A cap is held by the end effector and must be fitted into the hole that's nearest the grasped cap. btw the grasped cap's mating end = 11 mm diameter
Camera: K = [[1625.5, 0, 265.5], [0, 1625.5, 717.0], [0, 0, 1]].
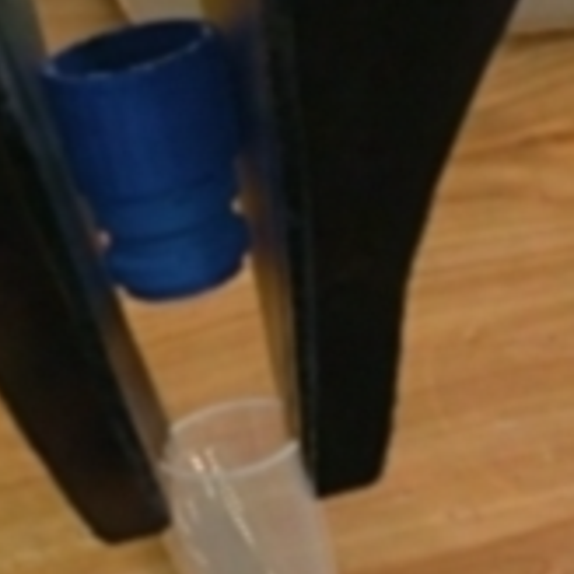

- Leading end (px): (184, 276)
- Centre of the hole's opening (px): (230, 437)
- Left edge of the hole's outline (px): (159, 454)
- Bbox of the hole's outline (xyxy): [159, 402, 302, 473]
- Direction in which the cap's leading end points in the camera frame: [0.20, 0.78, 0.59]
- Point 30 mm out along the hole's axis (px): (135, 42)
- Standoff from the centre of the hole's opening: 12.4 mm
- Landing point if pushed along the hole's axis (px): (219, 424)
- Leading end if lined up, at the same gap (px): (194, 287)

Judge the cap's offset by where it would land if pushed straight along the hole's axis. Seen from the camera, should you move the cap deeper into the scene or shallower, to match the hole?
Shallower

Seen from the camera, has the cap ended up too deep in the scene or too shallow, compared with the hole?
Too deep
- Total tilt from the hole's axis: 0°
